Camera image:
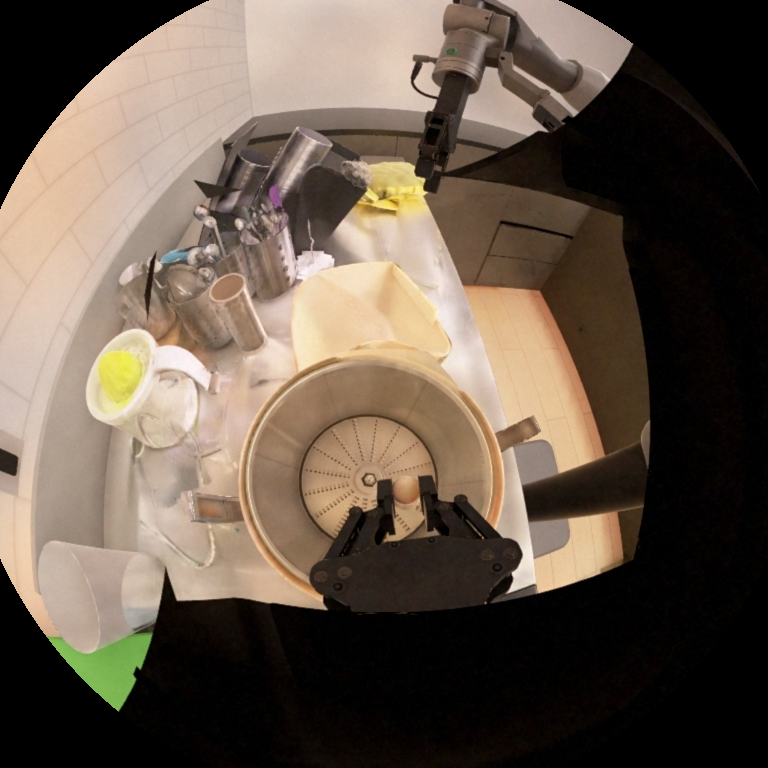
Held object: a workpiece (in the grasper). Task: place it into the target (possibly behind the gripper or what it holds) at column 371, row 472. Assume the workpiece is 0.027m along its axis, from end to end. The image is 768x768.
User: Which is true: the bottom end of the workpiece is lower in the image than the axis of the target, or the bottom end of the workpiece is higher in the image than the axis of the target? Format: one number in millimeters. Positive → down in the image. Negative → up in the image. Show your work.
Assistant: Bottom at (404,494), target at (371,472)
Gap along the axis ≈ 1.9 mm
Pushed straight in, it lands at (404,495)
Its miss has a component of 23.0 px down in the image
Scale that way ≈ 1.42 px/mm
Offset = 23.0 / 1.42 = 16.2 mm
=> 16.2

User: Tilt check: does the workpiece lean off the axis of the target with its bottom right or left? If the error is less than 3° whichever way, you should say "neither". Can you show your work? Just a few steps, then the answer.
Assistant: Bottom at (404,494)
20 mm back along its center line: (405,491)
If it were straight, that would be at (409,492)
The difference has a component of 3.7 px left
At about 1.61 px/mm, that's 3.7 / 1.61 = 2.3 mm
Its upper end leans asin(2.3 / 20) = 7° that way, so its bottom points right
=> Right

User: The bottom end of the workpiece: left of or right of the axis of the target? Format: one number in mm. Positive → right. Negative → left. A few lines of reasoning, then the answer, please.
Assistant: Bottom at (404,494), target at (371,472)
Gap along the axis ≈ 1.9 mm
Pushed straight in, it lands at (404,495)
Its miss has a component of 33.1 px right
Scale that way ≈ 1.45 px/mm
Offset = 33.1 / 1.45 = 22.8 mm
=> 22.8
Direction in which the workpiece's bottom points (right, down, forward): [0.03, 0.48, 0.88]
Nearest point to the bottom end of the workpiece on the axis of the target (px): (371,471)
